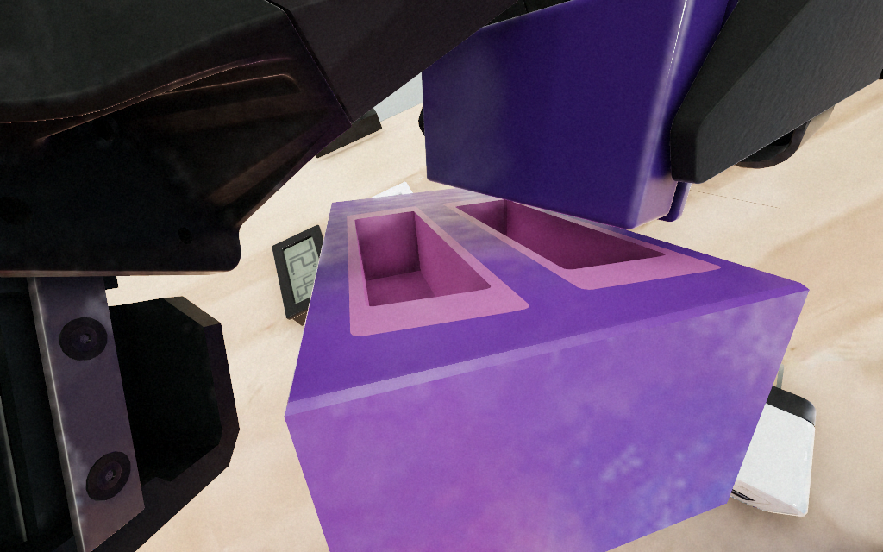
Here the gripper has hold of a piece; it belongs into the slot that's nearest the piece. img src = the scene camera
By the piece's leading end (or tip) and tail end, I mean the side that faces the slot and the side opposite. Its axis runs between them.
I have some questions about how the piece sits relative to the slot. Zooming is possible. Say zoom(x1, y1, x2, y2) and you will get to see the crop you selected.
zoom(330, 0, 830, 500)
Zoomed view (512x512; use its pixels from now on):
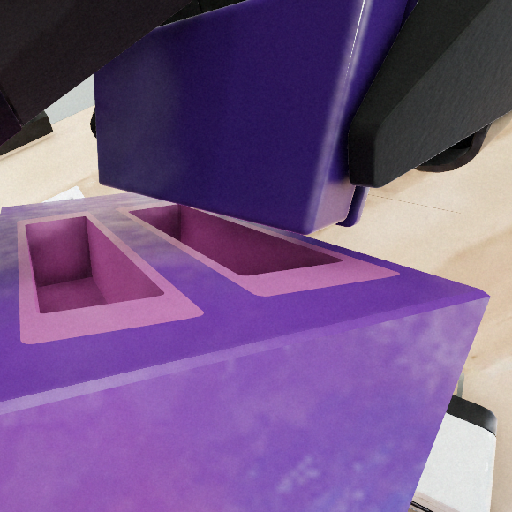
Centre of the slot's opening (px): [200, 227]
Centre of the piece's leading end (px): [196, 202]
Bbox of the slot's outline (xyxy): [126, 203, 345, 279]
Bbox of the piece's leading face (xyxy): [96, 181, 359, 246]
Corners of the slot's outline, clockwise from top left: [126, 210], [179, 203], [345, 260], [246, 279]
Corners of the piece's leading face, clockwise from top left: [96, 188], [139, 181], [359, 226], [313, 246]
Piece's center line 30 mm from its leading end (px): [209, 33]
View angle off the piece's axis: 77 deg
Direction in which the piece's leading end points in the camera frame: [0.03, 0.89, 0.45]
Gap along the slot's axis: 6 mm
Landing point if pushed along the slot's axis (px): [196, 231]
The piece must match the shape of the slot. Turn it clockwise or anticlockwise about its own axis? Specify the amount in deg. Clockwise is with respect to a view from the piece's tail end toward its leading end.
Clockwise, 20 deg
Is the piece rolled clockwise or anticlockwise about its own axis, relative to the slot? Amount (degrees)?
Anticlockwise, 20 deg
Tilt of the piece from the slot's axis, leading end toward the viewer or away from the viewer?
Away
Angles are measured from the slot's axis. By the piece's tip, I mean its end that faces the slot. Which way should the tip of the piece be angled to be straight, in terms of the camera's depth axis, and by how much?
Toward the camera, 3°
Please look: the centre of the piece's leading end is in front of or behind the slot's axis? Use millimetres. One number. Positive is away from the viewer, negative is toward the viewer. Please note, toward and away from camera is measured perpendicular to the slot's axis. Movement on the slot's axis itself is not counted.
-3
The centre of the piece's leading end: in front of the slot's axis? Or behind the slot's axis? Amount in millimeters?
In front, 3 mm
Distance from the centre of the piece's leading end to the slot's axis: 3 mm
